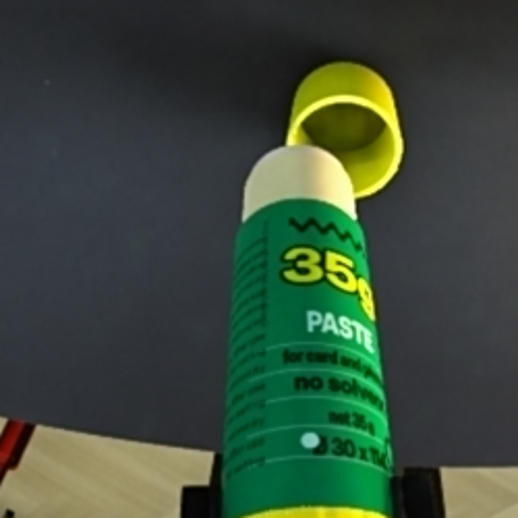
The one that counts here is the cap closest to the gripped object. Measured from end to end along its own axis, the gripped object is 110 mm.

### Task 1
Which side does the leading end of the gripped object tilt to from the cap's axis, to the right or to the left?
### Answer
left

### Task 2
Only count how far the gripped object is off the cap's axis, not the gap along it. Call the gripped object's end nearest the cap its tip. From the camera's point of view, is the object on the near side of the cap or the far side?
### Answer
The far side.

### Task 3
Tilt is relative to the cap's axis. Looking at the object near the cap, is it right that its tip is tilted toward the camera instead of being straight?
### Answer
Yes

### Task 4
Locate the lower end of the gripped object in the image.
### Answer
x=297, y=182

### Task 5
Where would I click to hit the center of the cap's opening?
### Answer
x=344, y=149

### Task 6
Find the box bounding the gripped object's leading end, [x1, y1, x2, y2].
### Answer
[250, 143, 345, 217]

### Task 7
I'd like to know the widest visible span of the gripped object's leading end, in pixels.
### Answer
96 px

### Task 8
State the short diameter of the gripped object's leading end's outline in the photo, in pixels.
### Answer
74 px

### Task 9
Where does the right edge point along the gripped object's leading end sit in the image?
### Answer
x=345, y=182

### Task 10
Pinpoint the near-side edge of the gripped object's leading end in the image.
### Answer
x=299, y=143

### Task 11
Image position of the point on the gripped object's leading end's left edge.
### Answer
x=249, y=181

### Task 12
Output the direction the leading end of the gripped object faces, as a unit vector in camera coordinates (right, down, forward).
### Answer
[-0.04, -0.61, 0.79]

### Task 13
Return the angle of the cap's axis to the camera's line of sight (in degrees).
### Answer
26 deg

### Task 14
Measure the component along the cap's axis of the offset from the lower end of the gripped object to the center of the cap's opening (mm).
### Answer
8.8 mm

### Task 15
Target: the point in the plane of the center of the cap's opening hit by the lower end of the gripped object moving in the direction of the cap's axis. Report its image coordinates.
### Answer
x=299, y=166

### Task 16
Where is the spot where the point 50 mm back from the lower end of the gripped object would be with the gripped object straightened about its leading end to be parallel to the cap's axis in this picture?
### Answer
x=284, y=306
